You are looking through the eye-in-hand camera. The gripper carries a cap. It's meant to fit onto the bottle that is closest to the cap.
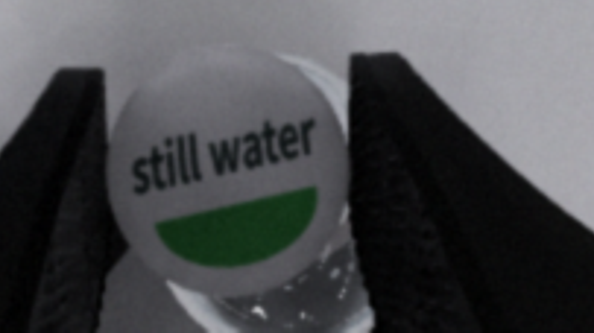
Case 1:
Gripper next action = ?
Swing the cap's top 5 degrees left and 16 degrees up in the image, pivoting on its bottom. Shift the cap 6.9 mm right and 4.0 mm up in the image. Then slide it straight on.
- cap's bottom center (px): (225, 159)
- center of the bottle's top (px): (275, 137)
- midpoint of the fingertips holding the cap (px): (226, 128)
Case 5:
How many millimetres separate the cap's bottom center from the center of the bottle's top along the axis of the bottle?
Can't tell exactly when looking along the axis: about 0 to 11 mm. A look from the side would settle it.
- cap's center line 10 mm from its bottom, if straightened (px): (220, 145)
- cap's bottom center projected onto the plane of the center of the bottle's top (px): (228, 166)
